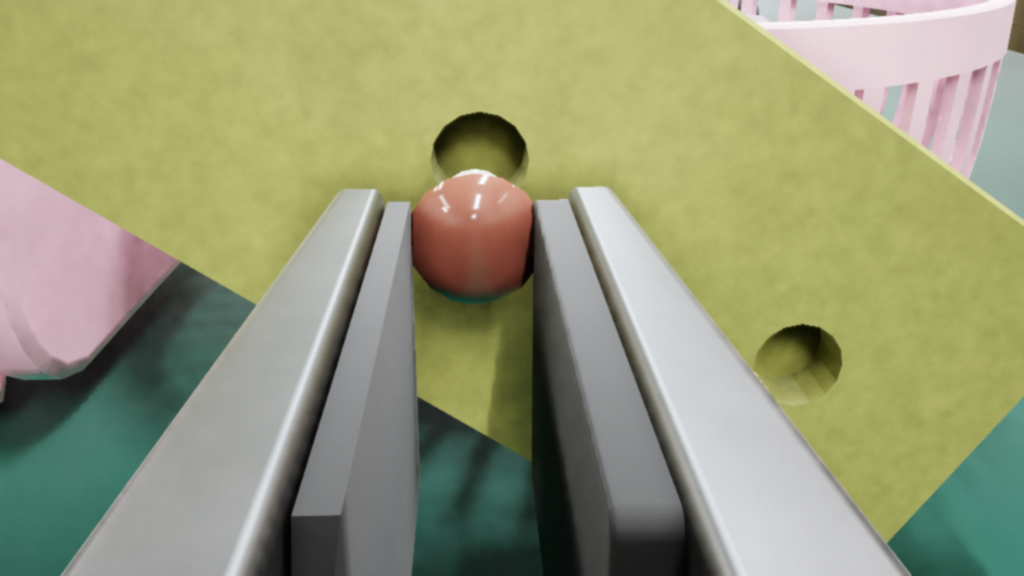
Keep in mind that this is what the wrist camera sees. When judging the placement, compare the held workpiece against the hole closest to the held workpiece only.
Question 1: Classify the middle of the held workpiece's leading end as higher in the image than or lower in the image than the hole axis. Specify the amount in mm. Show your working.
Leading end at (475, 201), hole at (479, 161)
Gap along the axis ≈ 5.7 mm
Pushed straight in, it lands at (475, 186)
Its miss has a component of 25.5 px down in the image
Scale that way ≈ 9.44 px/mm
Offset = 25.5 / 9.44 = 2.7 mm
Answer: lower, 2.7 mm
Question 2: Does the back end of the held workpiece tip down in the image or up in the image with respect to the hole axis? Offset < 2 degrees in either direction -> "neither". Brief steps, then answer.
Leading end at (475, 201)
10 mm back along its center line: (476, 243)
If it were straight, that would be at (475, 232)
The difference has a component of 11.1 px down in the image
At about 10.67 px/mm, that's 11.1 / 10.67 = 1.0 mm
Its back end leans asin(1.0 / 10) = 6° that way, so its leading end points up in the image
Answer: down
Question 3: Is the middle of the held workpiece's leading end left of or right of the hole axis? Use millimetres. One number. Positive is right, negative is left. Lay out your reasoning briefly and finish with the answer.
Leading end at (475, 201), hole at (479, 161)
Gap along the axis ≈ 5.7 mm
Pushed straight in, it lands at (475, 186)
Its miss has a component of 4.9 px left
Scale that way ≈ 9.68 px/mm
Offset = 4.9 / 9.68 = 0.5 mm
Answer: -0.5
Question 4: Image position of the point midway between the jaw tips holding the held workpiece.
(477, 344)
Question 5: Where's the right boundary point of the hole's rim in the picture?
(529, 160)
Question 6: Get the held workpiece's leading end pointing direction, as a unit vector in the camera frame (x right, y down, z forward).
[-0.04, -0.45, 0.89]
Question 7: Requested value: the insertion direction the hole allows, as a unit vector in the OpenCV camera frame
[-0.03, -0.36, 0.93]
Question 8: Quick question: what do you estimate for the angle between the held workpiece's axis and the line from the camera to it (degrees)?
22 degrees
